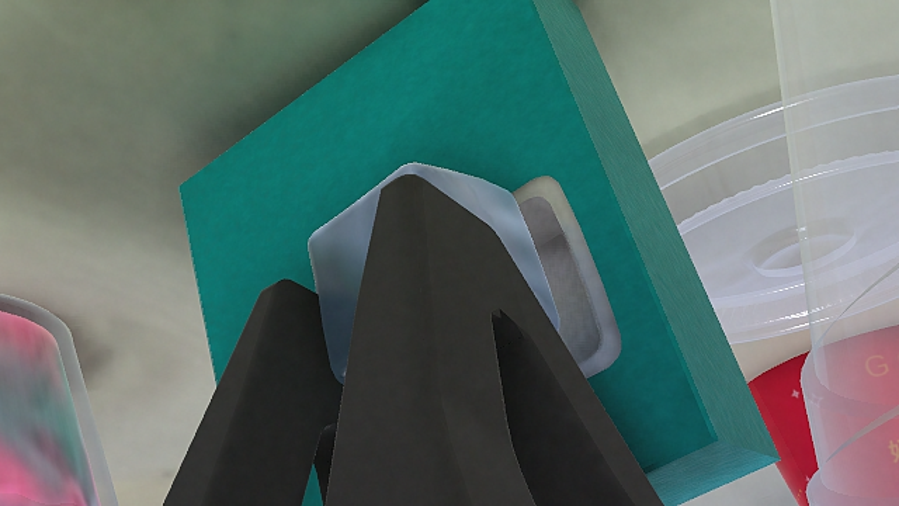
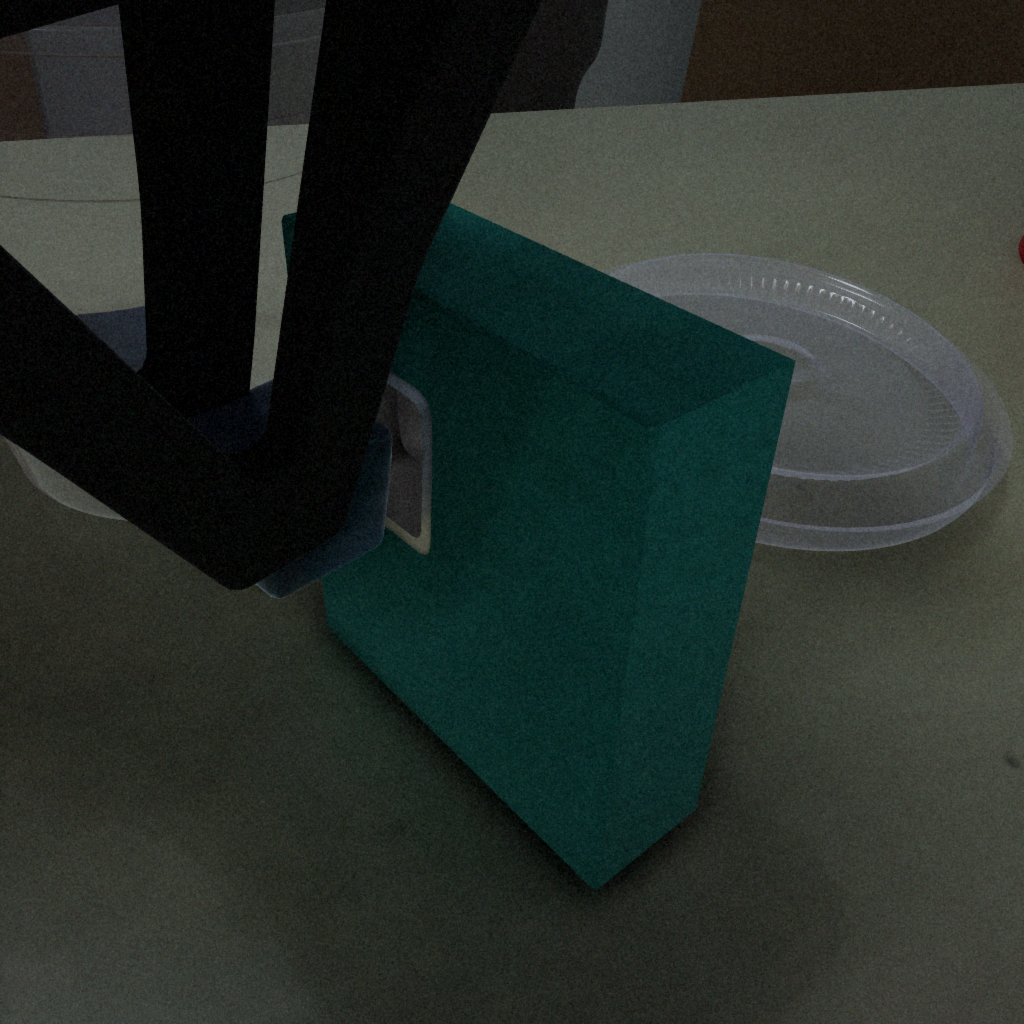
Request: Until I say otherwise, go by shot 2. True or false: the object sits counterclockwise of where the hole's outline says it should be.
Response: False.
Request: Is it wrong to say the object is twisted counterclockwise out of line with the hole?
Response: Yes
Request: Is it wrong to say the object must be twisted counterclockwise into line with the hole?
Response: No
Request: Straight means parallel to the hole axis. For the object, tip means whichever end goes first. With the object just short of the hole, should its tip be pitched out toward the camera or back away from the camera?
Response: Out toward the camera
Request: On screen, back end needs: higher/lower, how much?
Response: Higher, 4°
